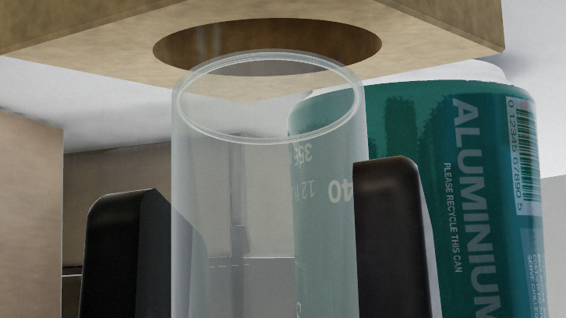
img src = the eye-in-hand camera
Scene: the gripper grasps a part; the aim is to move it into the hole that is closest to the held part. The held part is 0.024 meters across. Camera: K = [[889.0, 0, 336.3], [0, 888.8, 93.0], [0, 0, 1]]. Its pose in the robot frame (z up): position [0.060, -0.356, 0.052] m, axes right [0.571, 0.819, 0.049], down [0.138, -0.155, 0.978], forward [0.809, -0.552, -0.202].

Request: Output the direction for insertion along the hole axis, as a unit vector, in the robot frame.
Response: [0.00, 0.00, -1.00]
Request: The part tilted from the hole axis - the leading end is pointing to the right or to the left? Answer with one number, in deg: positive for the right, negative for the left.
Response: 0.0
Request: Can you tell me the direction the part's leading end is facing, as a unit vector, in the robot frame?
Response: [0.23, -0.18, -0.96]
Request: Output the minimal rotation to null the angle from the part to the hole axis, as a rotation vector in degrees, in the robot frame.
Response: [11, 13, 0]
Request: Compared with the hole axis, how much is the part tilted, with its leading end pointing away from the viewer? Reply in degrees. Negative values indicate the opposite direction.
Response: 16.9
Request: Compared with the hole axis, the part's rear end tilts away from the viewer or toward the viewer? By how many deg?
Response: toward, 16.9°
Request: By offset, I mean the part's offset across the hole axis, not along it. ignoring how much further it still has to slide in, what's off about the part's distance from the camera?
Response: it's too far
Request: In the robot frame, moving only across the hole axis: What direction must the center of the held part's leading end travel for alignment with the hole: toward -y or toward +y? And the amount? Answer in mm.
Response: +y, 2 mm
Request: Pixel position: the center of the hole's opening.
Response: (268, 50)
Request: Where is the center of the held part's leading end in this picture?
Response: (268, 98)
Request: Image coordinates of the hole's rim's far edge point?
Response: (269, 76)
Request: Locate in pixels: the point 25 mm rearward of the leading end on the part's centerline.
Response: (275, 295)
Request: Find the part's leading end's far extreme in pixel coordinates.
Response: (270, 140)
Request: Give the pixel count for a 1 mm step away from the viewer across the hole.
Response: 2.0
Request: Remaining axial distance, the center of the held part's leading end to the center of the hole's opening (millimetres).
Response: 5 mm
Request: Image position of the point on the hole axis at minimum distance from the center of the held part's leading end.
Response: (269, 93)
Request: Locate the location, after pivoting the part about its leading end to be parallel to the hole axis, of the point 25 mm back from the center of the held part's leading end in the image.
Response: (275, 303)
